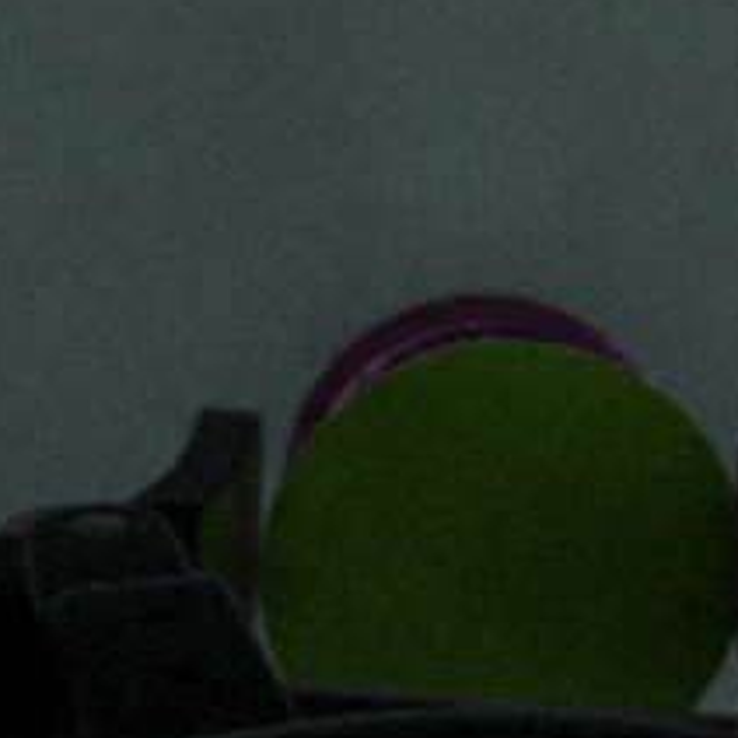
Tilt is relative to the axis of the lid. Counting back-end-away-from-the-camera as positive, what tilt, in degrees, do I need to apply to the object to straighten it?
4 degrees
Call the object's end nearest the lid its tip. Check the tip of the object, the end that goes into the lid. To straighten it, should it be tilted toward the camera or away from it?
Toward the camera
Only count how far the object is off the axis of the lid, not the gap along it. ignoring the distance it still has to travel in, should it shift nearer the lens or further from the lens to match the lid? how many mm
further from the lens, 2.7 mm
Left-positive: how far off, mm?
-0.9 mm
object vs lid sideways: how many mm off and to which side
0.9 mm, right
